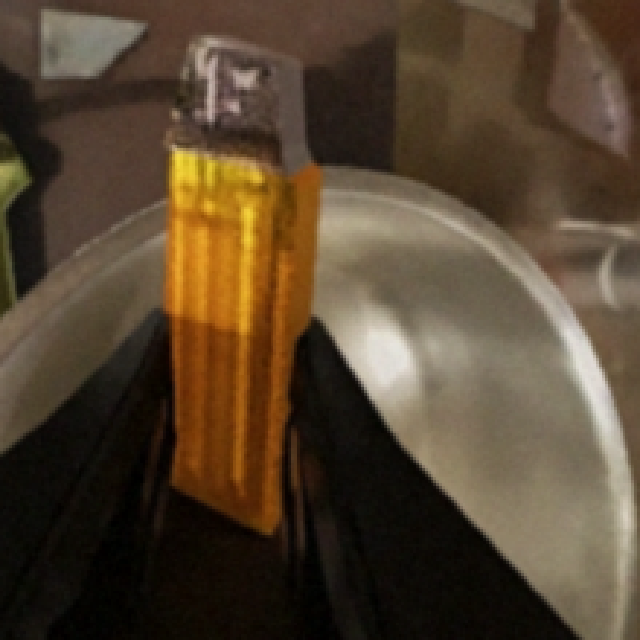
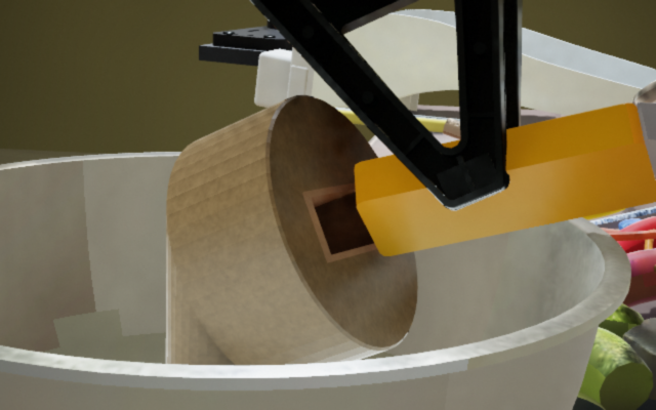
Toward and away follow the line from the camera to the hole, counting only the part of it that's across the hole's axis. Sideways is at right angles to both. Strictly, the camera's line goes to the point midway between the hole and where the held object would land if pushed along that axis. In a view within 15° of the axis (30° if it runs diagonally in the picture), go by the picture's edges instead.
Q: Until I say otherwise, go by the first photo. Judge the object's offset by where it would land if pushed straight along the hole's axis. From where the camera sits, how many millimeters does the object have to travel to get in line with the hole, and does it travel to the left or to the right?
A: 2.9 mm, to the right
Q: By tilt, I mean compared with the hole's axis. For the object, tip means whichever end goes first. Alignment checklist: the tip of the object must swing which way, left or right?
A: left
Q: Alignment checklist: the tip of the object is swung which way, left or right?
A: right
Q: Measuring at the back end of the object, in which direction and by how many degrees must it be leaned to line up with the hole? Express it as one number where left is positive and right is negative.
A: -14°
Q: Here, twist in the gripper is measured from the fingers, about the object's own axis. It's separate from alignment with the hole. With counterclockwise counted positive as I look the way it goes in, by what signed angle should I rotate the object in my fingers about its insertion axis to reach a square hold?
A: 26°
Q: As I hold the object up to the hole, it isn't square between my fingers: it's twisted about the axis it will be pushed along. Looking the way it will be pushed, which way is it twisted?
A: Clockwise
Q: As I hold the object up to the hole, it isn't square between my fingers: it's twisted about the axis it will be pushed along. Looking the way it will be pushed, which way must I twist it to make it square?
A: Counterclockwise
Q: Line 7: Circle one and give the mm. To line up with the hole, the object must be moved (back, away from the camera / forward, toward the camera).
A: Back, away from the camera, 1.7 mm
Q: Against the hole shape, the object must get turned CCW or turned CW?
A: CCW
